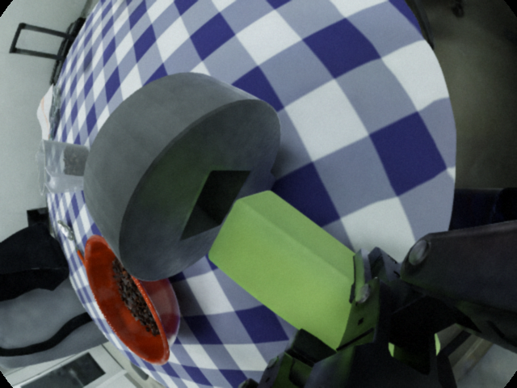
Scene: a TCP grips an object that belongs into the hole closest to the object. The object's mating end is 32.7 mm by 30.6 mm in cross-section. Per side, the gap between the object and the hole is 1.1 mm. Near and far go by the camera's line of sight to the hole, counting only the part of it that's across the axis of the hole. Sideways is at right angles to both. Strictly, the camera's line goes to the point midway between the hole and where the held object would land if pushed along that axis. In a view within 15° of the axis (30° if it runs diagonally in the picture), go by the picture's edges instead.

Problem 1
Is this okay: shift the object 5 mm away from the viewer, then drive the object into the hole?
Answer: Not yet. That move goes the wrong way. Move the object 5 mm toward the viewer. Then push it straight in.
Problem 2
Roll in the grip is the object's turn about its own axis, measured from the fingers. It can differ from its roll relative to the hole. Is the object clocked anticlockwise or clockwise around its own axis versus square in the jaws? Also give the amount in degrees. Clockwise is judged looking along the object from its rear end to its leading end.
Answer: anticlockwise, 1 degree
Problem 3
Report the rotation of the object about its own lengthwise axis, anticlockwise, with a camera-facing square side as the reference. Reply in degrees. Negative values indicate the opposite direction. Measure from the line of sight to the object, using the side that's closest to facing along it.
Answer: 30
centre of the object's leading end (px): [237, 219]
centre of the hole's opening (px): [216, 203]
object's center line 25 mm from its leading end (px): [281, 254]
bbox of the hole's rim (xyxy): [177, 169, 251, 242]
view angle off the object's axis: 75 degrees
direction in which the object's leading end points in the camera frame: [-0.78, -0.57, 0.26]
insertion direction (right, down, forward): [-0.77, -0.58, 0.27]
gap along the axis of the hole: 10 mm
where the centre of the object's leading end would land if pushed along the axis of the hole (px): [220, 205]
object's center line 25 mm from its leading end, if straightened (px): [281, 254]
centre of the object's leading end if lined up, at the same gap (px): [233, 218]
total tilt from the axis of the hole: 1 degree
